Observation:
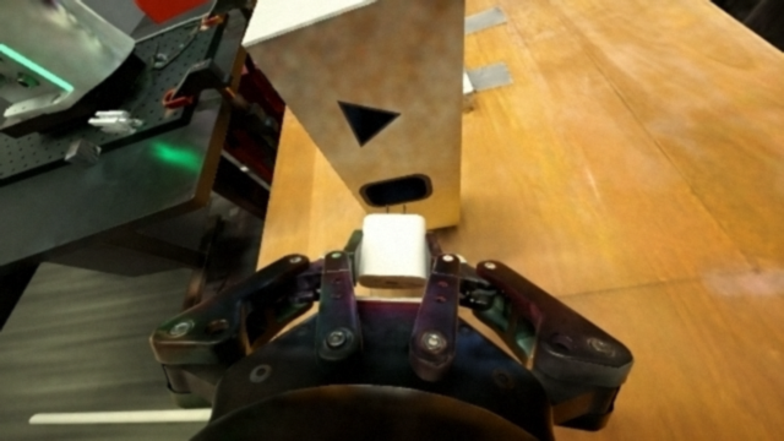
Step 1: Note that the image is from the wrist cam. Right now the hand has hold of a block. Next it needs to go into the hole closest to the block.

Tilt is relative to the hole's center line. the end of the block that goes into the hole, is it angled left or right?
right

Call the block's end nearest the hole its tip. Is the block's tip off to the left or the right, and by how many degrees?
The right, 6.5°

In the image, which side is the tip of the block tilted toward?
Right

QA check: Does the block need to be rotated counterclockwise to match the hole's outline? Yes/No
Yes

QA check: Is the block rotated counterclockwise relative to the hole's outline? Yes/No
No

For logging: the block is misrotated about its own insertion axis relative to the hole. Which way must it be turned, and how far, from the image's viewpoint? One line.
counterclockwise 10.1 degrees

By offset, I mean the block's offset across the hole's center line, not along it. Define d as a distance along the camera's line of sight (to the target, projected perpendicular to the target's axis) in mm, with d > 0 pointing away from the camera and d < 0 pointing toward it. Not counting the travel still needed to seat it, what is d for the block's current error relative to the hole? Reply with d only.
-6.4

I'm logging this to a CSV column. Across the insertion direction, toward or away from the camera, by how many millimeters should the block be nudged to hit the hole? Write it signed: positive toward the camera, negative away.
-6.4

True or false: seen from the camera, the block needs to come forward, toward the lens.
False

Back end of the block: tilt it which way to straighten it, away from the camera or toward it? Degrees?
Away from the camera, 6.1°

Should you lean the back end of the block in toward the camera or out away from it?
away
